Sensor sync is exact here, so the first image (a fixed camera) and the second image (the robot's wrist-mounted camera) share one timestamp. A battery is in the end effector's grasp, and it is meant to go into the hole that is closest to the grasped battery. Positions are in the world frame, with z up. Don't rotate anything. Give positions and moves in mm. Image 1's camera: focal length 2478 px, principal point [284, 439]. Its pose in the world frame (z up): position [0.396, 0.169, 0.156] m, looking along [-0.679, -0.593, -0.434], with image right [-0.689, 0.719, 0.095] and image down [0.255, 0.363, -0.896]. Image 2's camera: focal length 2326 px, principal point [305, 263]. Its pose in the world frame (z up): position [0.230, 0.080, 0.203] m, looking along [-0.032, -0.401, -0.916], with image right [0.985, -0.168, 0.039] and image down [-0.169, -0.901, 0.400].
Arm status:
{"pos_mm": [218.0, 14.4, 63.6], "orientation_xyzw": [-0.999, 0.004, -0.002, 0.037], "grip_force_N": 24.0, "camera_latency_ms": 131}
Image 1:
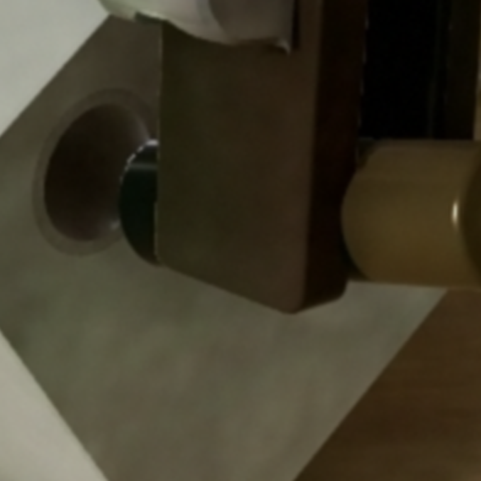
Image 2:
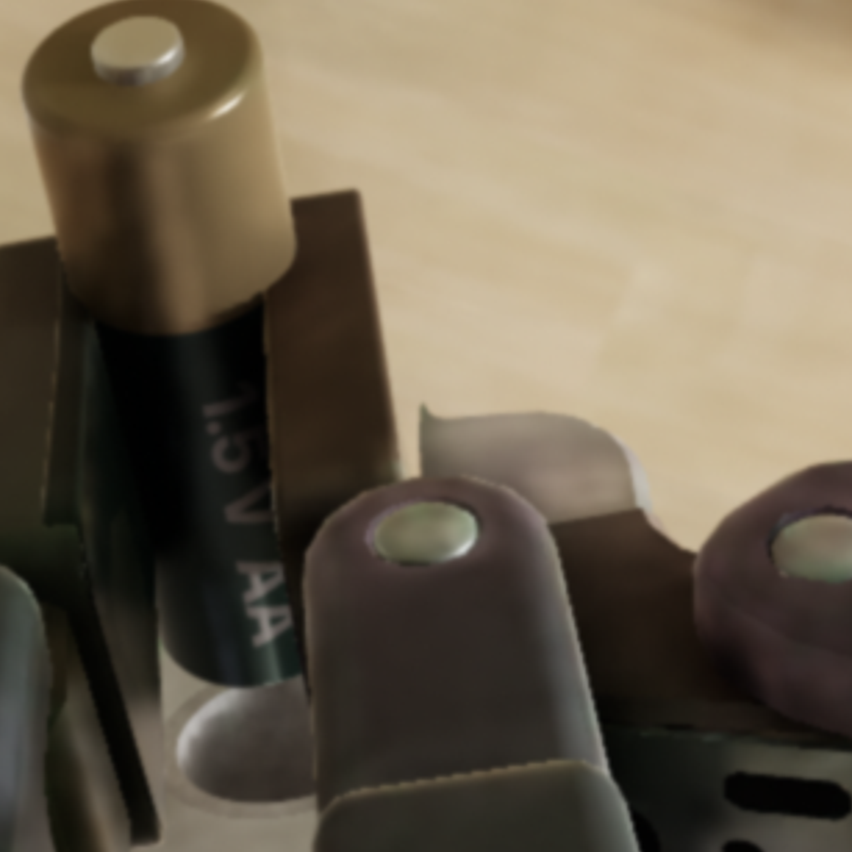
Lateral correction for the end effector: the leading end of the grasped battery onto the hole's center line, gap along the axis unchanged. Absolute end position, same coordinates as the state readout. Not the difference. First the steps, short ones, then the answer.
Now at [218.0, 14.4, 63.6]
Move by [0.2, 0.0, 0.2]
x: 218.0 + 0.2 = 218.2
y: 14.4 + 0.0 = 14.4
z: 63.6 + 0.2 = 63.8
So: [218.2, 14.4, 63.8]
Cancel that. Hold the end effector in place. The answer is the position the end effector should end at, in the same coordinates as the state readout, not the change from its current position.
[218.0, 14.4, 63.6]
